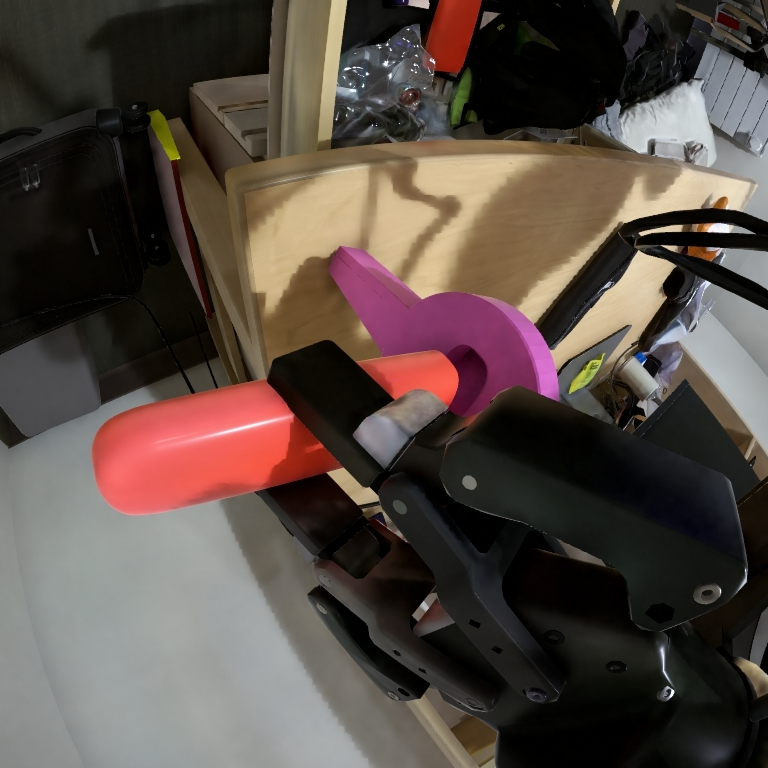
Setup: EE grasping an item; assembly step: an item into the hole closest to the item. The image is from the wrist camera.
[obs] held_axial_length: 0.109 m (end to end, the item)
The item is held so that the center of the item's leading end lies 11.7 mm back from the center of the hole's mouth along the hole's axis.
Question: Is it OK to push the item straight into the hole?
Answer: No. Tilt the item's back end 3 degrees toward the top of the picture and 4 degrees to the near side, pivoting on its leading end. Move the item 0.0007 m toward the top of the picture and 0.0025 m to the near side. Then guide it straight in.
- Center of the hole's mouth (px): [446, 395]
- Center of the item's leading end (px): [421, 401]
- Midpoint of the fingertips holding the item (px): [276, 409]
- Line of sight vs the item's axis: 46 degrees
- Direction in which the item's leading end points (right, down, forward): [0.76, -0.15, 0.63]
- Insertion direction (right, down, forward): [0.73, -0.09, 0.68]
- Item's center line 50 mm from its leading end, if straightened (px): [303, 422]
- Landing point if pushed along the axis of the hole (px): [441, 397]
